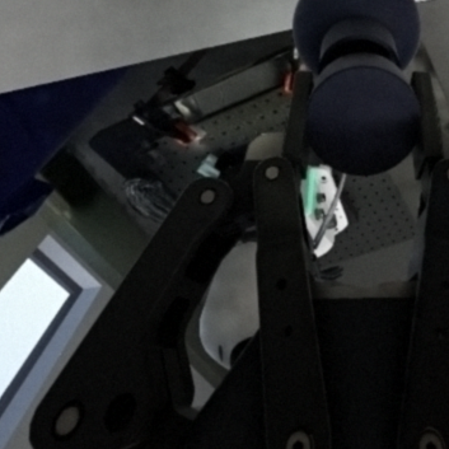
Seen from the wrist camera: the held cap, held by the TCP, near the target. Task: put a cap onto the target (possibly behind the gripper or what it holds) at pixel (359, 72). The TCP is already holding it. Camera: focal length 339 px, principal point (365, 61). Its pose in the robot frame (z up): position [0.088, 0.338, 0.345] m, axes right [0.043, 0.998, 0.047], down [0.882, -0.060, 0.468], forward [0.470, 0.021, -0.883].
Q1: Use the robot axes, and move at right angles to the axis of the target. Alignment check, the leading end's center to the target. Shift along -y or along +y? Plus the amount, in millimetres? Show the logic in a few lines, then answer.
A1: Move right ≈ -0.1 mm, along [-0.01, 1.00, 0.00]
Move to the far side ≈ -8.6 mm, along [1.00, 0.01, 0.00]
y: -0.1 × 1.0 + -8.6 × 0.01 = -0.2 mm
Final answer: 0.2 mm -y
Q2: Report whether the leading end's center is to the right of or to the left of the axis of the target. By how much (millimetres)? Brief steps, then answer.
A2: Leading end at (361, 100), target at (359, 72)
Gap along the axis ≈ 9.4 mm
Pushed straight on, it lands at (361, 88)
Its miss has a component of 0.3 px right
Scale that way ≈ 2.21 px/mm
Offset = 0.3 / 2.21 = 0.1 mm
Final answer: 0.1 mm right
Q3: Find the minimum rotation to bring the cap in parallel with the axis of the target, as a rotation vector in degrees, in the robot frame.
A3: [0, 16, 0]
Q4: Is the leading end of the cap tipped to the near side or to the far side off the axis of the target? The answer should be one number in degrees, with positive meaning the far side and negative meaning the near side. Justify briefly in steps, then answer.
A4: If it were straight, the cap would be seen about 35° from end-on
It's seen about 19° from end-on
Its tail end leans 35 - 19 = 16° to the near side, so its leading end points to the far side
Final answer: 16
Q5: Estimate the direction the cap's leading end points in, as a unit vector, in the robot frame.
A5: [0.27, 0.01, -0.96]
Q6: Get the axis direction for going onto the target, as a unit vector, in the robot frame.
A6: [0.00, 0.00, -1.00]
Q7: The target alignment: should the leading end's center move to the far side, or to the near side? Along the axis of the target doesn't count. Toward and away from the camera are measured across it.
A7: Near side
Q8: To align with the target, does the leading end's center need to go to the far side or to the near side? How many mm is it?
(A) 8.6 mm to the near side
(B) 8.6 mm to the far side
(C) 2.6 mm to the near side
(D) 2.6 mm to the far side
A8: A
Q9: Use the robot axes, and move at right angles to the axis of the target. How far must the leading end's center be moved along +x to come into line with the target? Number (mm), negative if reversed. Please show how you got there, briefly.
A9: Move right ≈ -0.1 mm, along [-0.01, 1.00, 0.00]
Move to the far side ≈ -8.6 mm, along [1.00, 0.01, 0.00]
x: -0.1 × -0.01 + -8.6 × 1.0 = -8.6 mm
Final answer: -8.6
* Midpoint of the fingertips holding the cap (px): (362, 80)
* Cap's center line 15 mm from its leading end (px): (362, 112)
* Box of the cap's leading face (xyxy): [312, 52, 410, 145]
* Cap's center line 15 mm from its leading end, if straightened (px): (363, 121)
